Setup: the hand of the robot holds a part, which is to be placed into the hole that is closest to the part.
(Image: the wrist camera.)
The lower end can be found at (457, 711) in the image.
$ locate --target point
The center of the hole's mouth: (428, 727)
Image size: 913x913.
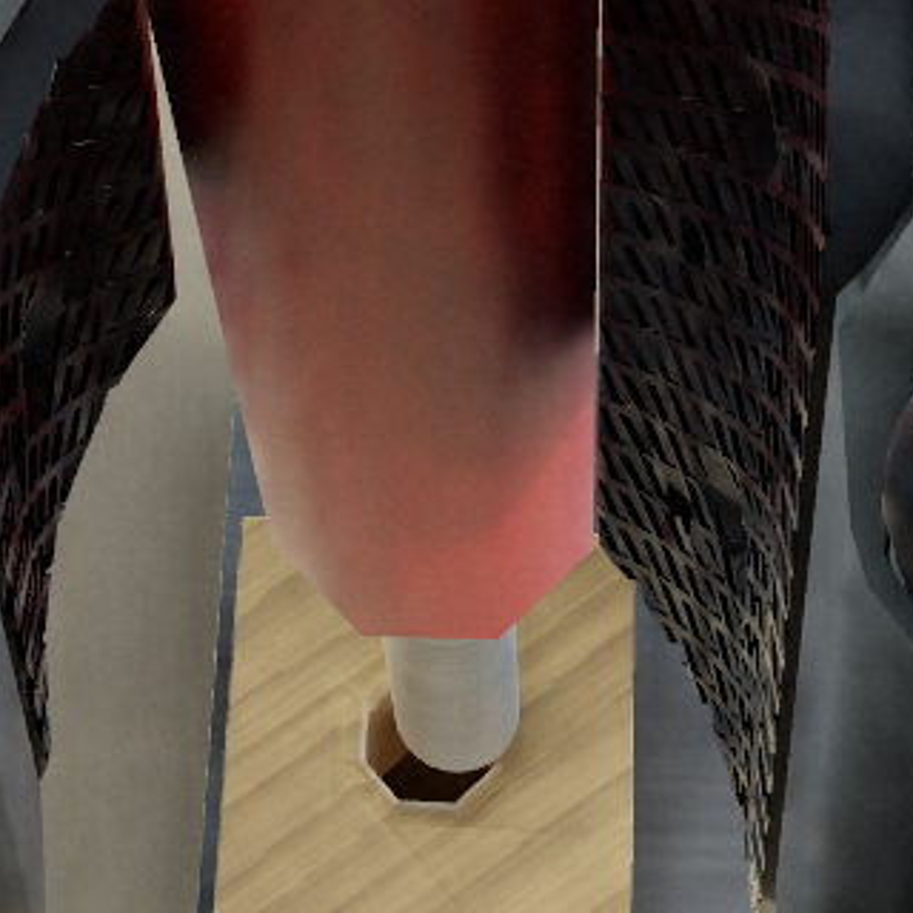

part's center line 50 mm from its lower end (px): (426, 419)
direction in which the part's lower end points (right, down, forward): [0.10, 0.57, 0.82]
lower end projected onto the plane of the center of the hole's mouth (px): (462, 759)
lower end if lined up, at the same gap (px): (420, 676)

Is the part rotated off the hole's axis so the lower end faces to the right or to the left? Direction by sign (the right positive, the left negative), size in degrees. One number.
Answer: 0

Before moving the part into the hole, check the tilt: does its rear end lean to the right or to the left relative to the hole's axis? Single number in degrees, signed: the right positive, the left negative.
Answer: 0

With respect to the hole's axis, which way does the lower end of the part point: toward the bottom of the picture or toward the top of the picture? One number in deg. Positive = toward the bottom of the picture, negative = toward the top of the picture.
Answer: 7

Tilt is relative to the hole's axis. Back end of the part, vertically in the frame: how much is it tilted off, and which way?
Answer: 7°, up

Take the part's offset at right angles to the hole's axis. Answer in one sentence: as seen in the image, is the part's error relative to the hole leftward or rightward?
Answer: Its error is rightward.

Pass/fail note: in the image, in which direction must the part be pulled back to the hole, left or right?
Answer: Left

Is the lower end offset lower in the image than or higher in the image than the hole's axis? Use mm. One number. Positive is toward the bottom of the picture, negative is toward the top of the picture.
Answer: 2.4

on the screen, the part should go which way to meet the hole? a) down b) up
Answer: b
